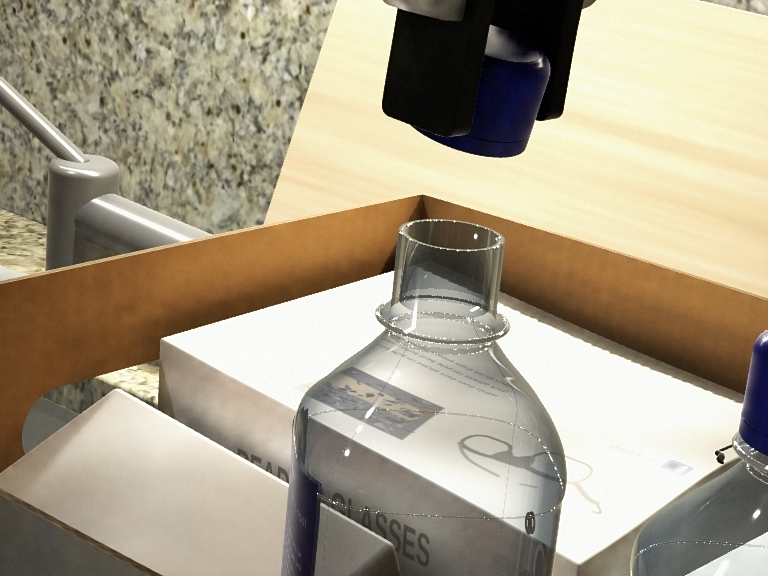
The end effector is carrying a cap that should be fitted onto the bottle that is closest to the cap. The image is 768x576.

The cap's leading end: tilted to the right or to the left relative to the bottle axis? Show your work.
Leading end at [463, 128]
20 mm back along its center line: [489, 50]
If it were straight, that would be at [473, 44]
The difference has a component of 16.8 px to the right
At about 4.36 px/mm, that's 16.8 / 4.36 = 3.9 mm
Its tail end leans asin(3.9 / 20) = 11° that way, so its leading end points to the left
=> Left
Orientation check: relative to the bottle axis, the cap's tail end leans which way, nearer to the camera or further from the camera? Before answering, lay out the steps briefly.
If it were straight, the cap would be seen about 76° from end-on
It's seen about 70° from end-on
Its tail end leans 76 - 70 = 6° nearer to the camera, so its leading end points further from the camera
=> Nearer
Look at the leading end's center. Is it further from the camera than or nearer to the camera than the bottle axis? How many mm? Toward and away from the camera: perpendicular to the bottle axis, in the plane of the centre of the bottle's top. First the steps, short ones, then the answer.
Leading end at [463, 128], bottle at [451, 235]
Gap along the axis ≈ 24.9 mm
Pushed straight on, it lands at [452, 230]
Its miss has a component of 4.9 px further from the camera
Scale that way ≈ 1.21 px/mm
Offset = 4.9 / 1.21 = 4.0 mm
=> 4.0 mm further
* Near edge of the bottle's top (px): [450, 250]
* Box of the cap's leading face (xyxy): [400, 99, 525, 158]
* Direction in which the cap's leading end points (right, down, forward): [-0.28, 0.86, 0.42]
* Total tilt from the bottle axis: 13°
